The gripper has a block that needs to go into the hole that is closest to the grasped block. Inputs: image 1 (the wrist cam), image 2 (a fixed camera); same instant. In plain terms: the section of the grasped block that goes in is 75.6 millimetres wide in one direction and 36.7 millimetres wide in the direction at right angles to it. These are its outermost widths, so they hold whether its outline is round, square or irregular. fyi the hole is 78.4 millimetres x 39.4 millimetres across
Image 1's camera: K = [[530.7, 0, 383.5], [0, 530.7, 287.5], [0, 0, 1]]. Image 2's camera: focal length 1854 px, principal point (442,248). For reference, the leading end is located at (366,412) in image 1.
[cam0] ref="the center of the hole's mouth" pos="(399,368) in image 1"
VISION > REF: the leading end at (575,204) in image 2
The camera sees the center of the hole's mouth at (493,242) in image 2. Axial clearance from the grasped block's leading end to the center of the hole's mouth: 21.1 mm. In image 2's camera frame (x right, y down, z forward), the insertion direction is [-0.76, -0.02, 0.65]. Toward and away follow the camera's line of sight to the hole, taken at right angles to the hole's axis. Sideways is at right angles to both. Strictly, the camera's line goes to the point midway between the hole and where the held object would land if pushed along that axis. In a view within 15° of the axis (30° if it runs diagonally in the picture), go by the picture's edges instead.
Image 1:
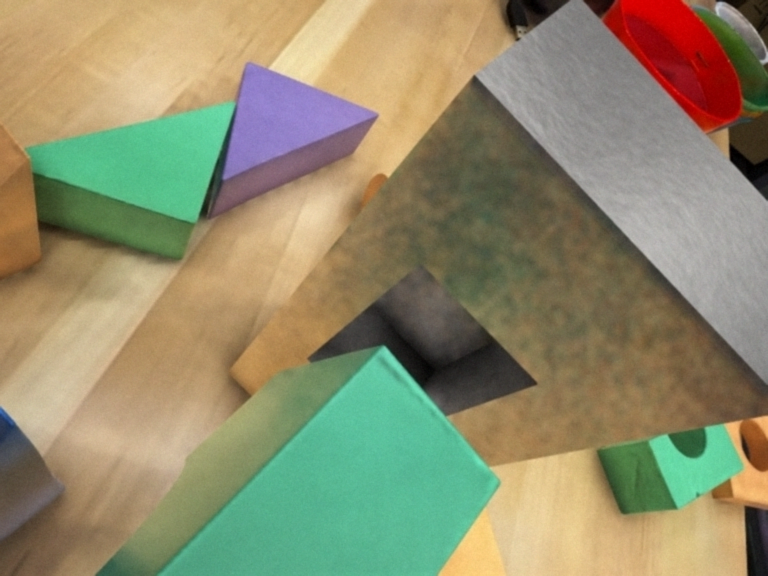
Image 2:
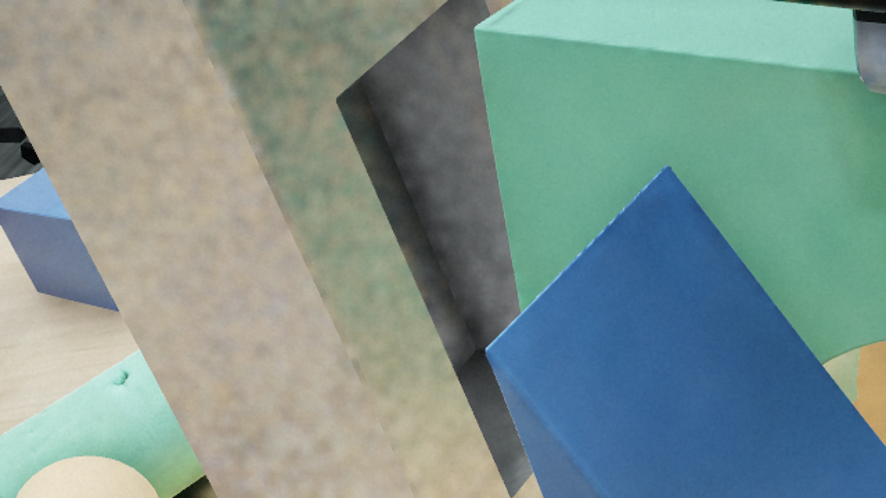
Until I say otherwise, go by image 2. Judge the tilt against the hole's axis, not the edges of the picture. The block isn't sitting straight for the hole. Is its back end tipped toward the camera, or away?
Away
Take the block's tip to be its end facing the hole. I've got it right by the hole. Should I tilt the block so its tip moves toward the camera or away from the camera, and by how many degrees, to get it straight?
Tip away from the camera, 3°
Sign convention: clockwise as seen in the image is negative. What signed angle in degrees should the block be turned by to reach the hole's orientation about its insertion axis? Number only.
7
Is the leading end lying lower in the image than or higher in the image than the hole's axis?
Higher
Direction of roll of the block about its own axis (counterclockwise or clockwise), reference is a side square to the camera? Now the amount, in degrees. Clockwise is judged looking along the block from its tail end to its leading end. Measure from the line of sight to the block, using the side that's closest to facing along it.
Counterclockwise, 32 degrees
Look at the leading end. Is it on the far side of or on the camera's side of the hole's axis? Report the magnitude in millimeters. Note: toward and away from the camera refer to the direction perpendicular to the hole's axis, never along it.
Camera's side, 6 mm
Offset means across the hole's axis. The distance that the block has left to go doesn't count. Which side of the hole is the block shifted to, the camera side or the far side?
The camera side, 6 mm.
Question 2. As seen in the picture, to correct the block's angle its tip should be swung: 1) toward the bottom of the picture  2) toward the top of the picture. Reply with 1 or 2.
1
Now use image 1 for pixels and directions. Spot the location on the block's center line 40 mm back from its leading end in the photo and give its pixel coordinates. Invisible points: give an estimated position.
(246,544)
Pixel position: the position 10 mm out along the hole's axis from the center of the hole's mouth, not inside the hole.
(380,393)
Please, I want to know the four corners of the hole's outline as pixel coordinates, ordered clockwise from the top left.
(306,358), (420,262), (538,384), (385,437)
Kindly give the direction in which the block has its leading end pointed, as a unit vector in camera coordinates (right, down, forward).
[0.64, -0.61, 0.46]
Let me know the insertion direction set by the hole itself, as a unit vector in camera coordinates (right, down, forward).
[0.55, -0.59, 0.59]
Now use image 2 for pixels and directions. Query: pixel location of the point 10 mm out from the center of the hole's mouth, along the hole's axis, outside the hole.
(541,243)
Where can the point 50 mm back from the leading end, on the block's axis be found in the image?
(870,260)
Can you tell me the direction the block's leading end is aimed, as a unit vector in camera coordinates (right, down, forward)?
[-0.78, -0.17, 0.60]
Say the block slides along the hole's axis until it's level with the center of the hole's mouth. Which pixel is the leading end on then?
(471,204)
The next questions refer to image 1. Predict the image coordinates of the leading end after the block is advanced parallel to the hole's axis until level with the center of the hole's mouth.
(410,357)
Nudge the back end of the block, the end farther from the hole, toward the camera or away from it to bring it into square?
Toward the camera
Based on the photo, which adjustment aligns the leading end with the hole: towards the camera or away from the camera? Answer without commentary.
Away
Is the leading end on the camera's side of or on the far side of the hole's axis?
Camera's side
